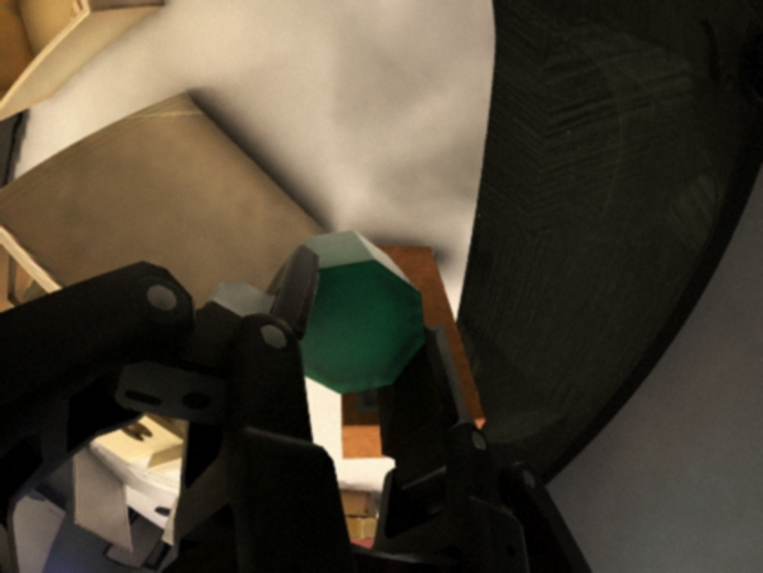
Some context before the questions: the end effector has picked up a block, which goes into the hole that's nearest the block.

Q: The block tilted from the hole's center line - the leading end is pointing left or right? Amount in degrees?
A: Right, 12°
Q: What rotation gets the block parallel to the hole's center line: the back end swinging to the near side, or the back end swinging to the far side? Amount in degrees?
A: Near side, 17°
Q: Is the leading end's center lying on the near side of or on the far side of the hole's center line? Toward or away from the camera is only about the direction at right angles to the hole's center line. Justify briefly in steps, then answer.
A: Leading end at (356, 355), hole at (405, 364)
Gap along the axis ≈ 29.0 mm
Pushed straight in, it lands at (353, 402)
Its miss has a component of 45.3 px to the near side
Scale that way ≈ 1.95 px/mm
Offset = 45.3 / 1.95 = 23.2 mm
=> Near side
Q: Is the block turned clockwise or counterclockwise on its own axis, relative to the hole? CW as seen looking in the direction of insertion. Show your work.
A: Across its leading end, its midline runs from (328, 360) to (383, 350)
Matched to the hole, that would run from (328, 358) to (383, 352)
So it's rolled about 7° counterclockwise
=> Counterclockwise
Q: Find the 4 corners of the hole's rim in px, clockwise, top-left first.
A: (359, 330), (439, 329), (458, 401), (363, 405)
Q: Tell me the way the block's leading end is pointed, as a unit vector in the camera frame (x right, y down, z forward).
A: [0.10, 0.93, 0.36]
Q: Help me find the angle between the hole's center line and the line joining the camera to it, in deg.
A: 40°
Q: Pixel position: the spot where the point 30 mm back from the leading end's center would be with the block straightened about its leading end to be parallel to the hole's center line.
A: (360, 285)
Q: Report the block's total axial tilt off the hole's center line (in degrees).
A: 21°
